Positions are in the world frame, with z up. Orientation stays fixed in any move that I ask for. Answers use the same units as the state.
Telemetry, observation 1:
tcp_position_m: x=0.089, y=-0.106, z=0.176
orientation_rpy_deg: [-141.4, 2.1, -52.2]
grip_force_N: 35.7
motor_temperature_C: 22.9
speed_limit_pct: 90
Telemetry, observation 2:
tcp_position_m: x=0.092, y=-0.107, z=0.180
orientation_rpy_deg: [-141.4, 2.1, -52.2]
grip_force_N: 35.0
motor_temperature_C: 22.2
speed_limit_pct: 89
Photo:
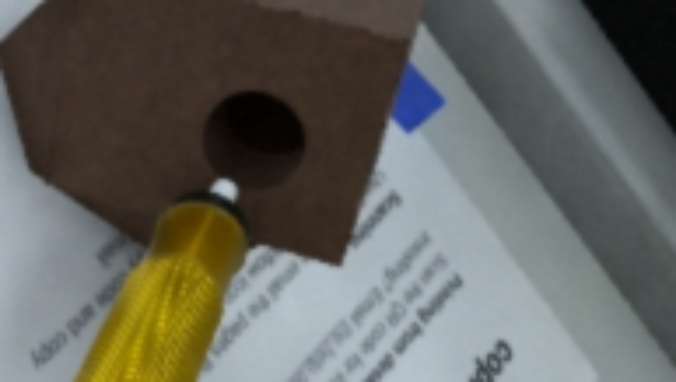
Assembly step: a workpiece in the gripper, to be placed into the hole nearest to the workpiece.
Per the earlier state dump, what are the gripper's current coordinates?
x=0.092, y=-0.107, z=0.180
